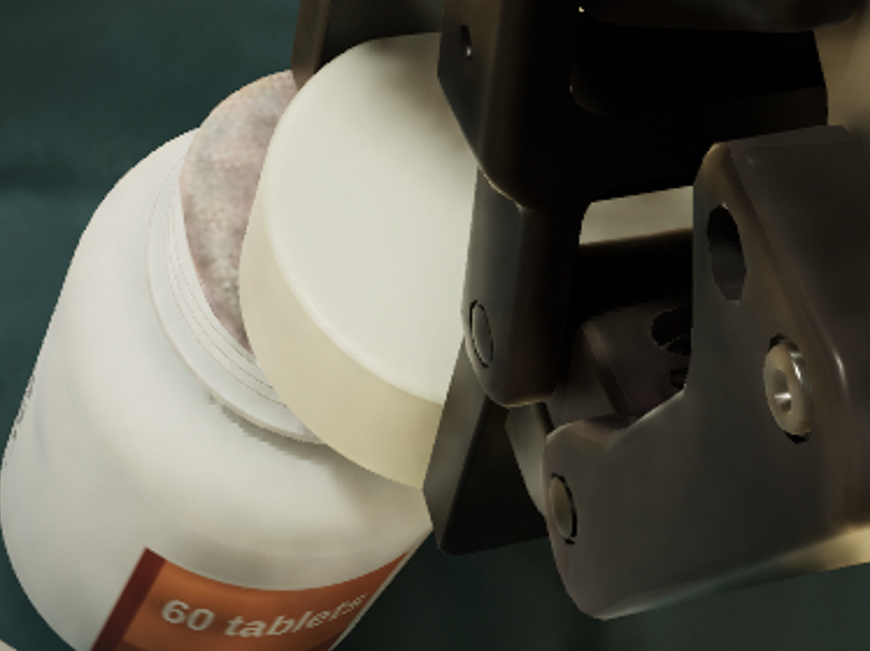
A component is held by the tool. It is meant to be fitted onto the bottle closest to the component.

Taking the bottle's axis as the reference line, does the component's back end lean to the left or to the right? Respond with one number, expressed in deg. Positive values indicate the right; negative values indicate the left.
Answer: -5
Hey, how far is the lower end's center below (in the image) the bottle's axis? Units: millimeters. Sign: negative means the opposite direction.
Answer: 8.8
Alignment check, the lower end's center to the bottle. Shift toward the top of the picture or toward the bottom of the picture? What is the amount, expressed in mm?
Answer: 8.8 mm up
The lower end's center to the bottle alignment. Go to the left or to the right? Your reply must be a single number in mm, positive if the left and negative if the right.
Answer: 9.3
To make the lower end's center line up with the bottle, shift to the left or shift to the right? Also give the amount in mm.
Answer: 9.3 mm left
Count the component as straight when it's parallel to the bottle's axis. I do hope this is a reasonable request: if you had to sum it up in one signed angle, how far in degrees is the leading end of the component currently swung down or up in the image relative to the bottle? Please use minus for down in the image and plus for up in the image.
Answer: -6°
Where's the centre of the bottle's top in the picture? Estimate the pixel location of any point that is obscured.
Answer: [362, 223]
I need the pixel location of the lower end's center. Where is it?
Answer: [460, 298]
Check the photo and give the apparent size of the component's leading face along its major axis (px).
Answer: 446
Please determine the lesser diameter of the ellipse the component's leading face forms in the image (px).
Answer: 371
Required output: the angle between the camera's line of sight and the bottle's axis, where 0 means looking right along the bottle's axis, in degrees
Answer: 30
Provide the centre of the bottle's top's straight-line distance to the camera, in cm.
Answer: 26.3 cm
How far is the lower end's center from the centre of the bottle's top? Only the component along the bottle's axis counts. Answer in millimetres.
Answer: 3.9 mm
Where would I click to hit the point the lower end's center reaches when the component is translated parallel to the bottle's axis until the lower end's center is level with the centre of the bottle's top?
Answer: [450, 314]
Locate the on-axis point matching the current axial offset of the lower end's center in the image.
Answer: [372, 206]
